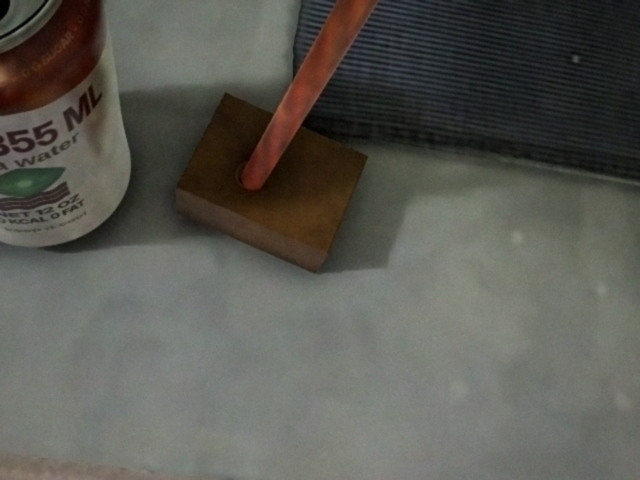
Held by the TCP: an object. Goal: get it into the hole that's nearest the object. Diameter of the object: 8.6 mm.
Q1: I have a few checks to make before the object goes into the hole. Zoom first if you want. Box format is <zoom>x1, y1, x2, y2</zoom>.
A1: <zoom>200, 130, 300, 230</zoom>
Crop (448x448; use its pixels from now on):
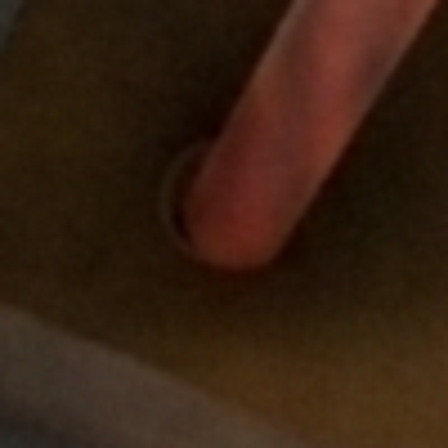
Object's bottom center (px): [233, 223]
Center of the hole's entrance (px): [228, 202]
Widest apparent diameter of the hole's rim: 124 px
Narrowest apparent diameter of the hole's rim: 112 px
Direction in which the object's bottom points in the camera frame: [-0.35, 0.36, 0.86]
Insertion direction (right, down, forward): [-0.18, 0.30, 0.93]
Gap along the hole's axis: 2 mm
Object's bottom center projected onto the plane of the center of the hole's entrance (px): [231, 231]
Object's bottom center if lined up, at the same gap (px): [230, 193]
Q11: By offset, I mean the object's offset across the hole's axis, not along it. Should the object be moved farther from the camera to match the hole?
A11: Yes
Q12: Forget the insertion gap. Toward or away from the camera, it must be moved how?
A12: Away from the camera
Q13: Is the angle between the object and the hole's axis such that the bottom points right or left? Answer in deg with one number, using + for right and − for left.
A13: -9
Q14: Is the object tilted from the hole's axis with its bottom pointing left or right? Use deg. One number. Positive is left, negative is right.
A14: 9
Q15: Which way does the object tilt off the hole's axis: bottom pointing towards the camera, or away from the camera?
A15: Towards
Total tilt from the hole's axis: 11°
